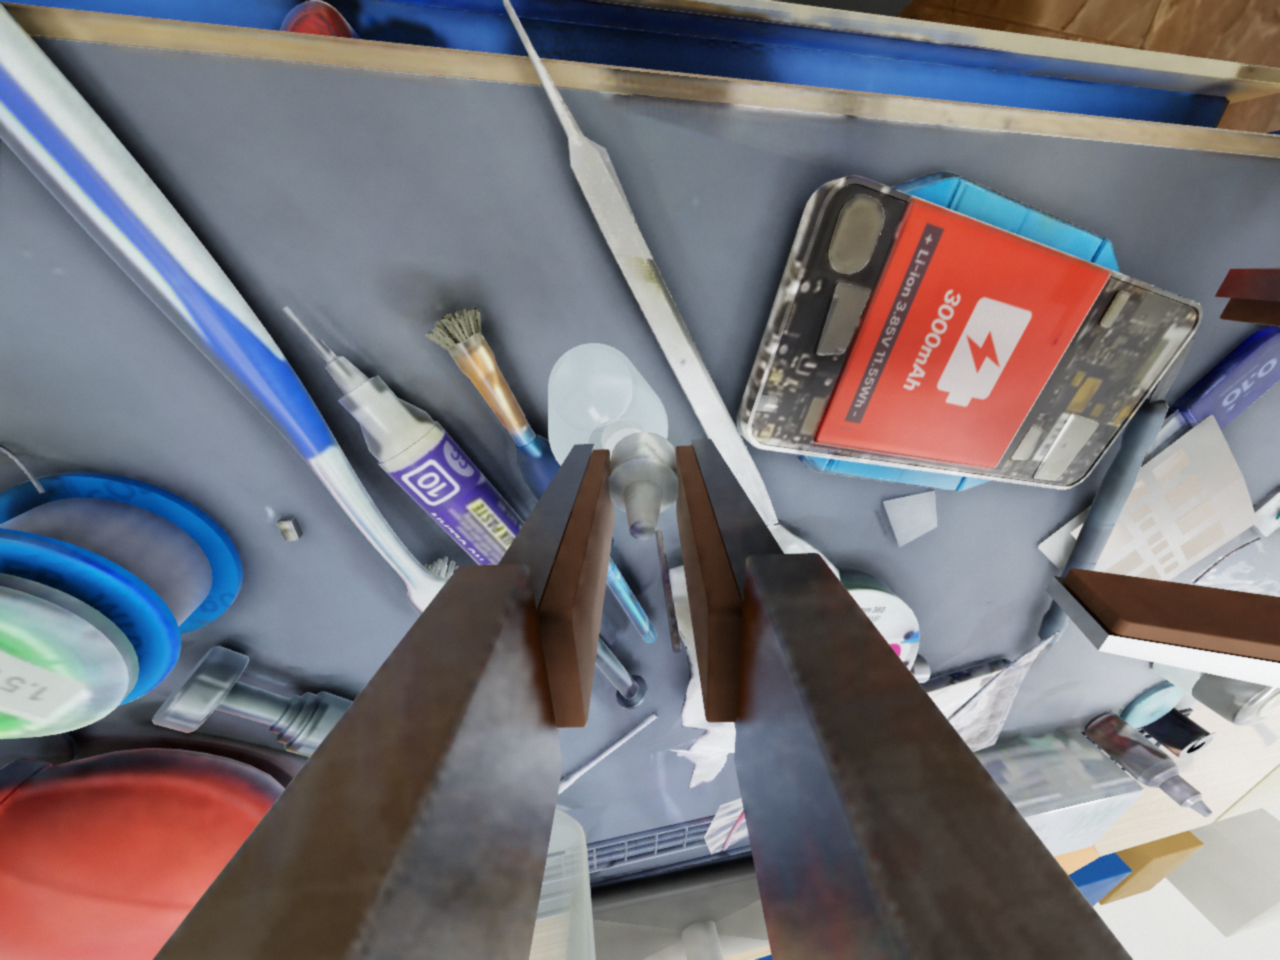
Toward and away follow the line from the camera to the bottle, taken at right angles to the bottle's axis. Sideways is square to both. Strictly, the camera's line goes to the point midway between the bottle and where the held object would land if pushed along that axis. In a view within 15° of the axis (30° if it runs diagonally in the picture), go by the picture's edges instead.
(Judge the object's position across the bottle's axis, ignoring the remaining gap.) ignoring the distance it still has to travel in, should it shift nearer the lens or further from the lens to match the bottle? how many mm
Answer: nearer the lens, 1.2 mm
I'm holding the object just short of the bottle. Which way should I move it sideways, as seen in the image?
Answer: Left.
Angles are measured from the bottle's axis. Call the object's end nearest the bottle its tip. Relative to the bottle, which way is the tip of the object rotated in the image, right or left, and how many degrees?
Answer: Right, 15 degrees
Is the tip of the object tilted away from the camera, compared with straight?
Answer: No
